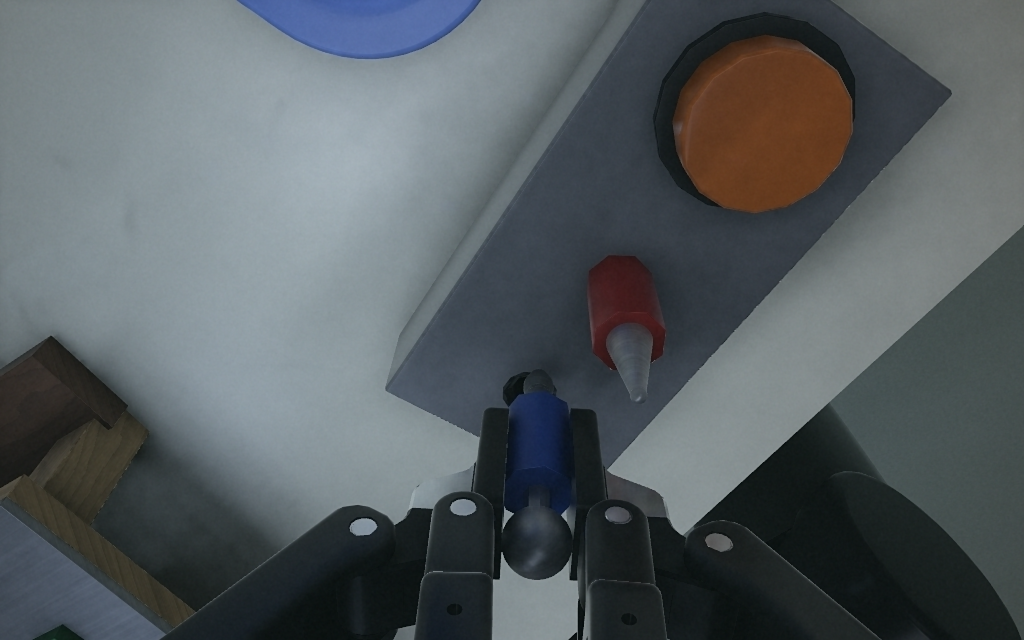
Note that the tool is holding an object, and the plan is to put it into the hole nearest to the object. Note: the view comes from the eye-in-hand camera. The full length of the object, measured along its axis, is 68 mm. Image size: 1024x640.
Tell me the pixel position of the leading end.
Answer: (538,376)
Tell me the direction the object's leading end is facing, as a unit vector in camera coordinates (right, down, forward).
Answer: [0.03, -0.52, 0.86]
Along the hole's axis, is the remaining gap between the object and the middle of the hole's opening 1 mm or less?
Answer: No
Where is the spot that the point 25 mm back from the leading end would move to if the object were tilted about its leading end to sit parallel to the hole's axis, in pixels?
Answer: (538,435)
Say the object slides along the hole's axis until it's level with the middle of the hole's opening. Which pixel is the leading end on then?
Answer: (538,369)
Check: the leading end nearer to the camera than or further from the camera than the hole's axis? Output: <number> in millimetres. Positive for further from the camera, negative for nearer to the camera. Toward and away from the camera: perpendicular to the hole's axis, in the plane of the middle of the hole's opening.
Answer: -8.5
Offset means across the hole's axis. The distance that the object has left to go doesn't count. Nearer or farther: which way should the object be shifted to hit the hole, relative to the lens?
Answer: Farther
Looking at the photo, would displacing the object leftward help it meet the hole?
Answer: Yes
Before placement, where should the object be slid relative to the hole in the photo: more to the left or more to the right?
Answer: It should be slid more to the left.
